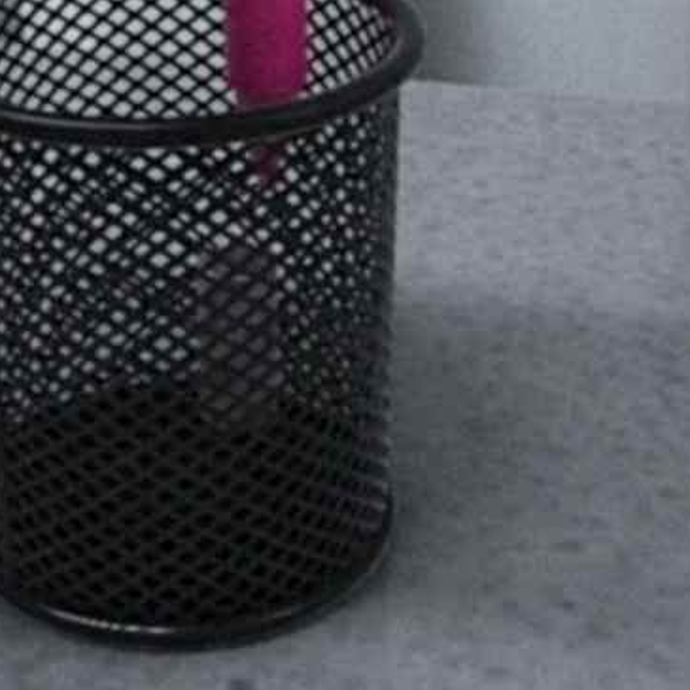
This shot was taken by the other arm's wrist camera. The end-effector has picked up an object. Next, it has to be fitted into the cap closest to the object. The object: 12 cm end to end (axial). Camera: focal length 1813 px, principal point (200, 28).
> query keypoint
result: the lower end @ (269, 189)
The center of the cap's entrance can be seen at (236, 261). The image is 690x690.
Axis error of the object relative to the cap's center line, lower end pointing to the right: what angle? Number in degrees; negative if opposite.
1
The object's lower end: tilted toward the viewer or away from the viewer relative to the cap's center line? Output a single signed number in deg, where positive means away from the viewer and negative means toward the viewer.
0
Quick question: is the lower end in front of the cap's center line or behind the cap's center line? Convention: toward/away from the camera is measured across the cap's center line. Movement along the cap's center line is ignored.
in front
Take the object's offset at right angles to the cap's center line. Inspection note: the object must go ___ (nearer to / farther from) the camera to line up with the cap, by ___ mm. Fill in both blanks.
Farther from, 4.2 mm
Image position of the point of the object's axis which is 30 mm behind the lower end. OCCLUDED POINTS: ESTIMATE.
(266, 44)
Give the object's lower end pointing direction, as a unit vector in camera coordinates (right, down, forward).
[0.03, 0.94, 0.33]
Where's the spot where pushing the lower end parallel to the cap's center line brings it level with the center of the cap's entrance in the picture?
(270, 270)
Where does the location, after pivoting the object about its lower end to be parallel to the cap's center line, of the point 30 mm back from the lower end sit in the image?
(268, 44)
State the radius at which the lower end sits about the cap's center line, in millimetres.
7.9 mm
